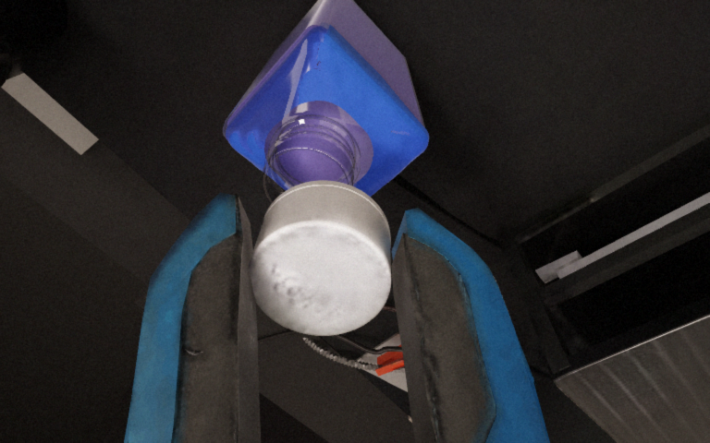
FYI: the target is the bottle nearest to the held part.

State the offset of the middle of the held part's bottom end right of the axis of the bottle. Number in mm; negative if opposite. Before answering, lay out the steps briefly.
Leading end at (325, 238), bottle at (306, 187)
Gap along the axis ≈ 29.0 mm
Pushed straight on, it lands at (332, 191)
Its miss has a component of 25.5 px right
Scale that way ≈ 2.71 px/mm
Offset = 25.5 / 2.71 = 9.4 mm
So: +9.4

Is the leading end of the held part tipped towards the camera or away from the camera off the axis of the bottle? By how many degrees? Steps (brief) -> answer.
Leading end at (325, 238)
20 mm back along its center line: (319, 277)
If it were straight, that would be at (320, 282)
The difference has a component of 5.0 px towards the camera
At about 2.66 px/mm, that's 5.0 / 2.66 = 1.9 mm
Its back end leans asin(1.9 / 20) = 5° that way, so its leading end points away from the camera
So: Away, 5 deg

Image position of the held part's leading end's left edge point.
(261, 227)

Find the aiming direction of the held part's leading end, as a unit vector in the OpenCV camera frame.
[0.02, -0.49, 0.87]

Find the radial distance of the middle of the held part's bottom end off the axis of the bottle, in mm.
9.4 mm
